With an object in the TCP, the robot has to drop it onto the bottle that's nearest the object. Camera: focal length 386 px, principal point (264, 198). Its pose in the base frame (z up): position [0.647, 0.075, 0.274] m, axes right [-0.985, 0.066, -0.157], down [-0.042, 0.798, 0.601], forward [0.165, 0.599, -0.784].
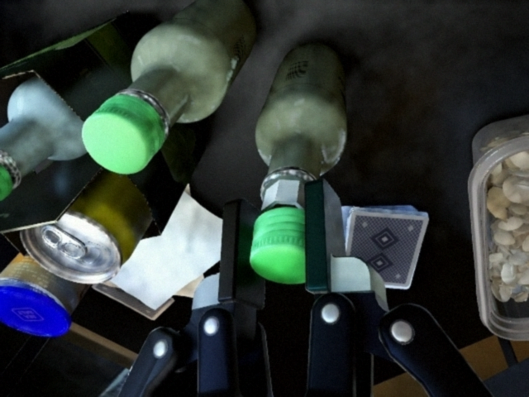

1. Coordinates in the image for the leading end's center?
(289, 226)
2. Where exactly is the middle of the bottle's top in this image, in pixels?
(285, 221)
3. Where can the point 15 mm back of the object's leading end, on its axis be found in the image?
(286, 262)
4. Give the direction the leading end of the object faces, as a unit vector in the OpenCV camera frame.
[0.12, -0.76, 0.64]
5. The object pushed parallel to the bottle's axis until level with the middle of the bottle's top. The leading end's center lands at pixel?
(291, 214)
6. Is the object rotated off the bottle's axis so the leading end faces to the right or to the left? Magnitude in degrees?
Left, 3.1 degrees
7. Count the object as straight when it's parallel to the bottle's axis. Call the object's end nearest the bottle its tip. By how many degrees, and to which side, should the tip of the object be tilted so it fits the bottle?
3.1° to the right
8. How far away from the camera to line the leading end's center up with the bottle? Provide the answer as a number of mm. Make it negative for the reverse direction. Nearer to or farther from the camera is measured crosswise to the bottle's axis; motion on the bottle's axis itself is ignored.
4
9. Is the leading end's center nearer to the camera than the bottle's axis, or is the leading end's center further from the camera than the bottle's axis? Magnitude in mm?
Nearer, 4 mm
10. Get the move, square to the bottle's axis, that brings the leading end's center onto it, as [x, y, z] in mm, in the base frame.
[2.6, 3.5, 0.0]
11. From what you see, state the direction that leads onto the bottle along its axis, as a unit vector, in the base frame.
[0.00, 0.00, -1.00]
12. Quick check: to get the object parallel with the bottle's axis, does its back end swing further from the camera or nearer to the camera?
Nearer
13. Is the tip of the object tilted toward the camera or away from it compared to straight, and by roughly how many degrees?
Toward the camera, 11.9°
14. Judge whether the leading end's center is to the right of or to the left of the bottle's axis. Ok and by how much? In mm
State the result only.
Right, 2 mm
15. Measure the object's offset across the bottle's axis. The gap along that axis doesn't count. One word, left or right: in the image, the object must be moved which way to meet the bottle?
left
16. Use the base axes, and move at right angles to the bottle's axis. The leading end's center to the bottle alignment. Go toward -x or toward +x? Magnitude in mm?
+x, 3 mm
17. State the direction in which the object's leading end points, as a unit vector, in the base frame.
[0.02, -0.21, -0.98]
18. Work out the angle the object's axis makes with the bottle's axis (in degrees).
12.3 degrees
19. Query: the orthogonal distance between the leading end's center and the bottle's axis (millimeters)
4 mm
